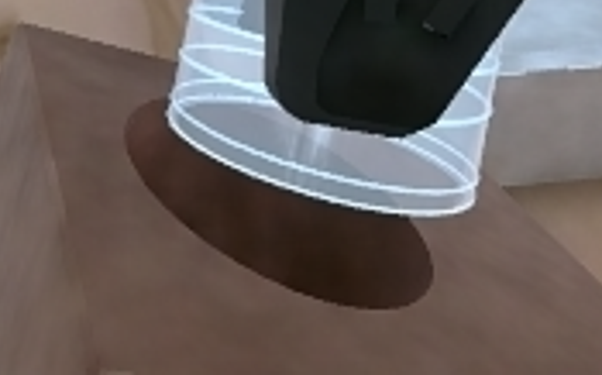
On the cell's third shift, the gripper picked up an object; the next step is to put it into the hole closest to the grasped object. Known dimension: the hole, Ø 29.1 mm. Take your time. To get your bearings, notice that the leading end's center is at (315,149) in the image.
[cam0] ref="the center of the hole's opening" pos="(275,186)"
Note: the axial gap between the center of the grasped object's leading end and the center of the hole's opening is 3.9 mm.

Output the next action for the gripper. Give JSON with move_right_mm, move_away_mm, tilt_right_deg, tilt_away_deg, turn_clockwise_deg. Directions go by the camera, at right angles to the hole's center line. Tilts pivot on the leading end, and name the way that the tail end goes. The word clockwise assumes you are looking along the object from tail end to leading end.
{"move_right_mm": -1.9, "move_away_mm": -2.3, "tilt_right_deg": 12, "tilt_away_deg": -7, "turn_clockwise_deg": 0}
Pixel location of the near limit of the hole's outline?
(239,264)
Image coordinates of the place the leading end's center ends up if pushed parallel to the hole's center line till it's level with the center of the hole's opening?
(299,187)
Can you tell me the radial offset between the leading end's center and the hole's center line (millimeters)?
3.0
